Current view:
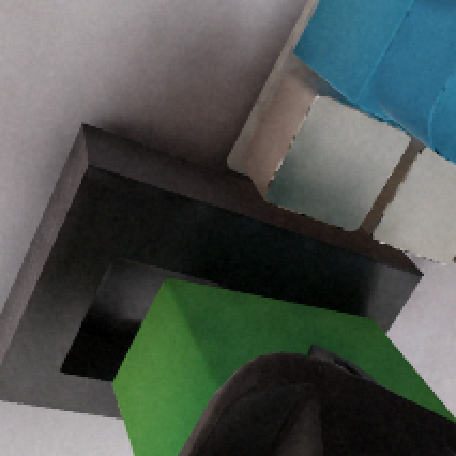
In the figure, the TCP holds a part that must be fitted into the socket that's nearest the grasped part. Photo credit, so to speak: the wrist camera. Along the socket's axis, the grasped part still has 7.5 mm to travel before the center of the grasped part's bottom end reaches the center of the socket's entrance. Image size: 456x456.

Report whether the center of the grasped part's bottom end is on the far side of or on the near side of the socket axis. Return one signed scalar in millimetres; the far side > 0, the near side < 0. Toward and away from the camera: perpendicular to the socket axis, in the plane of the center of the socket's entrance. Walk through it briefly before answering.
Leading end at (253, 348), socket at (213, 344)
Gap along the axis ≈ 7.5 mm
Pushed straight in, it lands at (245, 329)
Its miss has a component of 0.9 px to the near side
Scale that way ≈ 3.06 px/mm
Offset = 0.9 / 3.06 = 0.3 mm
Answer: -0.3
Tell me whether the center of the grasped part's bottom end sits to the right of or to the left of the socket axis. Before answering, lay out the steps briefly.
Leading end at (253, 348), socket at (213, 344)
Gap along the axis ≈ 7.5 mm
Pushed straight in, it lands at (245, 329)
Its miss has a component of 35.3 px right
Scale that way ≈ 4.05 px/mm
Offset = 35.3 / 4.05 = 8.7 mm
Answer: right
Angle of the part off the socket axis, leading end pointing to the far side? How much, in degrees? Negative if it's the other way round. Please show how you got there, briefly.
If it were straight, the part would be seen about 43° from end-on
It's seen about 48° from end-on
Its tail end leans 48 - 43 = 5° to the far side, so its leading end points to the near side
Answer: -5
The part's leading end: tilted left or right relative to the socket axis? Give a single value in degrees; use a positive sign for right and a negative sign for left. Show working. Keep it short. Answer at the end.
Leading end at (253, 348)
10 mm back along its center line: (269, 377)
If it were straight, that would be at (265, 376)
The difference has a component of 4.1 px right
At about 4.4 px/mm, that's 4.1 / 4.4 = 0.9 mm
Its tail end leans asin(0.9 / 10) = 5° that way, so its leading end points left
Answer: -5
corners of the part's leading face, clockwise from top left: (165, 276), (374, 318), (320, 404), (110, 384)
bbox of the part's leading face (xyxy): [110, 276, 374, 404]
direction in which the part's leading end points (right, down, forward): [-0.41, -0.47, 0.78]
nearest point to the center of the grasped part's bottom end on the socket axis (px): (220, 363)
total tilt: 7 degrees
